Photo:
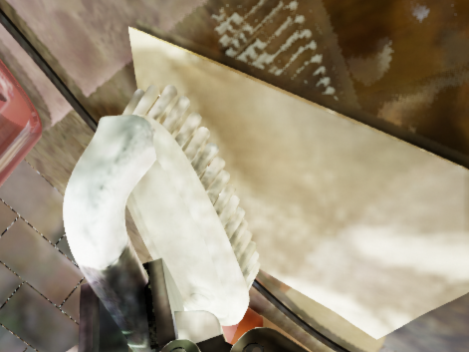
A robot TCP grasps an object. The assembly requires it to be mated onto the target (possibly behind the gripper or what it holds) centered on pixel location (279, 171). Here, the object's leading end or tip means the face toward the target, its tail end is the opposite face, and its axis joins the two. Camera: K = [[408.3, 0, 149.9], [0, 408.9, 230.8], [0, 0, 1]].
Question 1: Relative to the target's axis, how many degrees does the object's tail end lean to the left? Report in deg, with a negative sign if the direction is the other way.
-3.6

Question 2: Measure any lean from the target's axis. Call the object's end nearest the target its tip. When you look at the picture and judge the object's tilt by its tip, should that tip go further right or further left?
The tip should go further right.

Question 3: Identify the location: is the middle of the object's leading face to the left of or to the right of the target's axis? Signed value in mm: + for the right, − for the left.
-20.7

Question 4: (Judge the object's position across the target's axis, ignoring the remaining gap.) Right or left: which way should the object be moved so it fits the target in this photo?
right

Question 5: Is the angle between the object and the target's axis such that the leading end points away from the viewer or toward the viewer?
away

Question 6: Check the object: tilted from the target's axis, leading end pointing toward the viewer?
no

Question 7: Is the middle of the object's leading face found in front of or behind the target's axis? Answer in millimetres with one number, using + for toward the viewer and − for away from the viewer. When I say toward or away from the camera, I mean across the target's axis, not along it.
-9.2

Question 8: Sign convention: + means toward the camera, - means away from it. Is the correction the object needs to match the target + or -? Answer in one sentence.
The correction is +.

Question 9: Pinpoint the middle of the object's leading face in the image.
[201, 195]

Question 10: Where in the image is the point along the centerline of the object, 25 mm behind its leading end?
[172, 236]

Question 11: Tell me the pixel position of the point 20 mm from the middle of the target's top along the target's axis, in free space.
[255, 207]

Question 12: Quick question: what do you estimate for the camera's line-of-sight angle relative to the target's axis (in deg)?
56.2

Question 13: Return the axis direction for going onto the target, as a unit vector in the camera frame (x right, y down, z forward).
[0.59, -0.75, 0.29]

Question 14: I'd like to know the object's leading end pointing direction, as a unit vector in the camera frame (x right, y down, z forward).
[0.51, -0.70, 0.50]

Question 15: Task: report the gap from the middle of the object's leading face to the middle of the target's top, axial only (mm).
25.1

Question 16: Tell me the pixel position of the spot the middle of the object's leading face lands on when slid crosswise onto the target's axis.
[248, 216]
